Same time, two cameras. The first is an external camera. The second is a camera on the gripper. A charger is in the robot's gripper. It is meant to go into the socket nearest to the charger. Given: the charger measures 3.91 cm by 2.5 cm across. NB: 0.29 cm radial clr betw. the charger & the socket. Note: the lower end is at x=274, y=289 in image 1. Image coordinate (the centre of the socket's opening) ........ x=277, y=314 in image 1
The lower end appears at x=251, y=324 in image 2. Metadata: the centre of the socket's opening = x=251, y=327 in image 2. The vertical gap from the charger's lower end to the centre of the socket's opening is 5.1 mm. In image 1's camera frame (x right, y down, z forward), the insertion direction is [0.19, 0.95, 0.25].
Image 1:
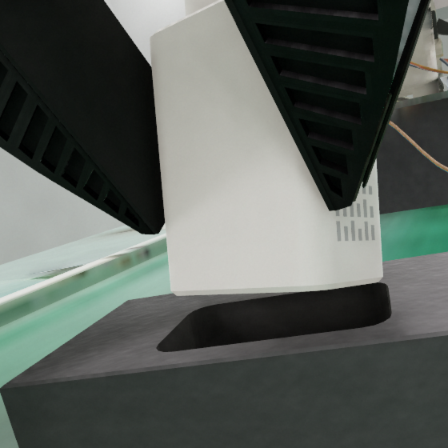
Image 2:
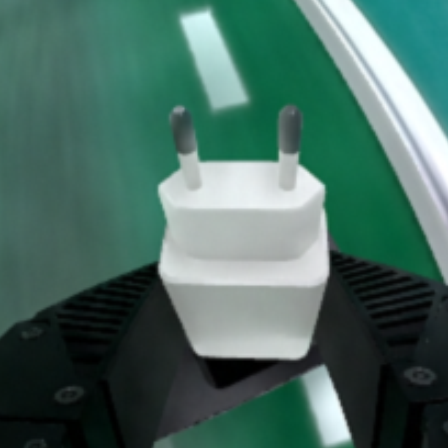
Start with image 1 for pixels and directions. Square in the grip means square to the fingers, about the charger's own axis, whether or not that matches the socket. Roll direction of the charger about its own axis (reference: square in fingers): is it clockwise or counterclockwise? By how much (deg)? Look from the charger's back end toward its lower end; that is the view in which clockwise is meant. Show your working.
Across its lower end, its midline runs from x=205, y=292 to x=359, y=286
Square in the fingers, that would run from x=200, y=293 to x=364, y=286
So it's rolled about 5° clockwise
=> Clockwise, 5°
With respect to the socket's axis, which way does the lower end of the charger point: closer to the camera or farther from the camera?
Closer
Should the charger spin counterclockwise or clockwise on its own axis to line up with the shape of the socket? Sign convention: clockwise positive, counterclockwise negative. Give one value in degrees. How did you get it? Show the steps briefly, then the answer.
Across its lower end, its midline runs from x=205, y=292 to x=359, y=286
Matched to the socket, that would run from x=182, y=295 to x=373, y=283
So it's rolled about 28° clockwise
=> -28
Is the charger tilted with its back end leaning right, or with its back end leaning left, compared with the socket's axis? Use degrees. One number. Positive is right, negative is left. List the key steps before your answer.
Lower end at x=274, y=289
30 mm back along its center line: x=263, y=137
If it were straight, that would be at x=244, y=136
The difference has a component of 18.6 px right
At about 5.21 px/mm, that's 18.6 / 5.21 = 3.6 mm
Its back end leans asin(3.6 / 30) = 7° that way, so its lower end points left
=> +7
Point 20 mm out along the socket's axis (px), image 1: x=258, y=216
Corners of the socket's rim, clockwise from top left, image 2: x=176, y=316, x=288, y=264, x=326, y=338, x=211, y=394
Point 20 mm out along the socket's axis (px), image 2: x=250, y=316
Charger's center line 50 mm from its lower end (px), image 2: x=244, y=241
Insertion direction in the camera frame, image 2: [0.02, 0.27, 0.96]
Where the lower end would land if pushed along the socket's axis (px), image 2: x=251, y=327
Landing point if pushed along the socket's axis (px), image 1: x=278, y=313
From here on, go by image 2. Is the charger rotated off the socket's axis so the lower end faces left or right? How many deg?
Right, 1°
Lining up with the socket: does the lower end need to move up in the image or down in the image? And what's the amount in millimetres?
Down, 0.2 mm
